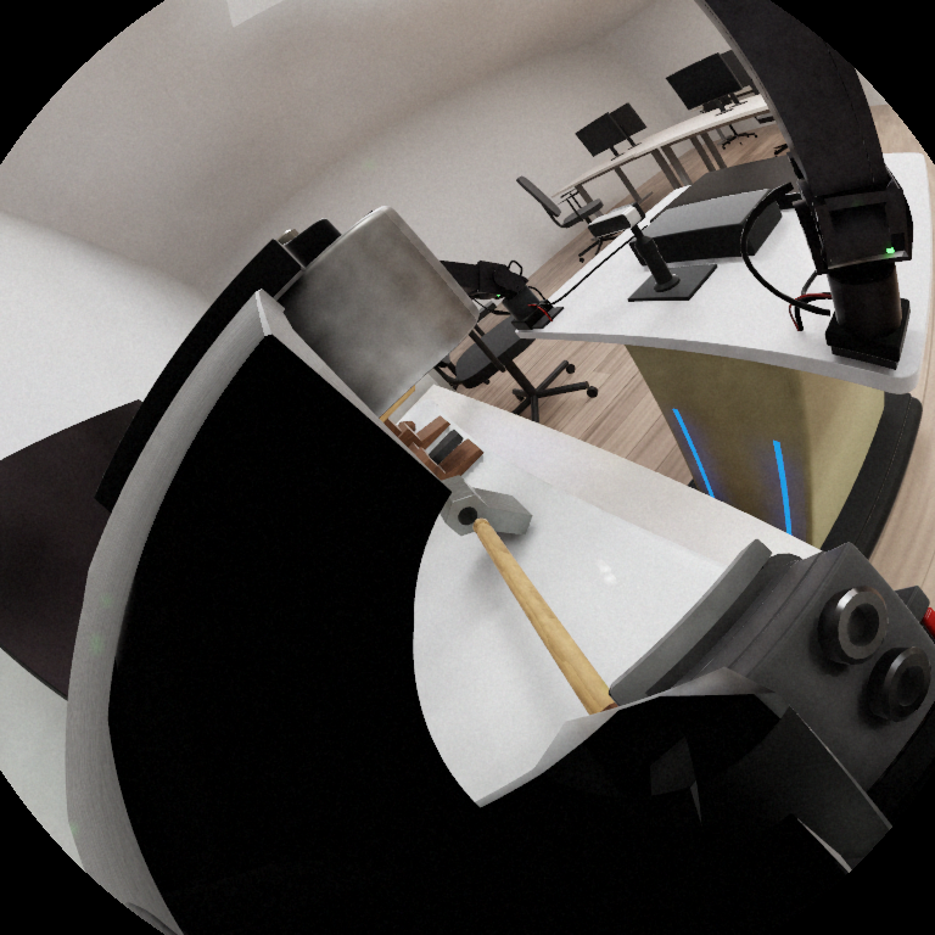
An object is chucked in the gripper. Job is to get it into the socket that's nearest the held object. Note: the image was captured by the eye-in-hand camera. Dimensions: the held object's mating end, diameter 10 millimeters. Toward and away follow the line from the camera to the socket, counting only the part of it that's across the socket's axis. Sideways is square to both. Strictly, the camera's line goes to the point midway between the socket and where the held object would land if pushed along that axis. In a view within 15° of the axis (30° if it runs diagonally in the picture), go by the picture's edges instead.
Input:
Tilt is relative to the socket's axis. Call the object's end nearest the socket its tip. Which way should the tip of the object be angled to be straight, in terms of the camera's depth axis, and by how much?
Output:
Toward the camera, 5°

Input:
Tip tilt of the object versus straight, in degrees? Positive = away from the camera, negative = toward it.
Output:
+5°

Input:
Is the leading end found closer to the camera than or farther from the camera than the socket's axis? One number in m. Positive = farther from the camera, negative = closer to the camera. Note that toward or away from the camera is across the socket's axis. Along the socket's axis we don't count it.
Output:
0.0050

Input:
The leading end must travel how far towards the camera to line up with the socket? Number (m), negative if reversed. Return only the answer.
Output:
0.0050

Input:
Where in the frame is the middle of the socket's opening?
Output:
(467, 516)

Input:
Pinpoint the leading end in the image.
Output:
(478, 522)

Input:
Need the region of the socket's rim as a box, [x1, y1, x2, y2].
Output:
[457, 506, 477, 525]

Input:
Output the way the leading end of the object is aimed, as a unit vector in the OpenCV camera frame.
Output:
[-0.24, -0.28, 0.93]

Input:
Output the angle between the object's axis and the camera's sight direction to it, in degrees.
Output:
29°

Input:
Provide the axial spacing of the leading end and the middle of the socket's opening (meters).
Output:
0.0052 m

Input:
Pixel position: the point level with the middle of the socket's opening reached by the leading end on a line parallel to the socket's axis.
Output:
(476, 518)
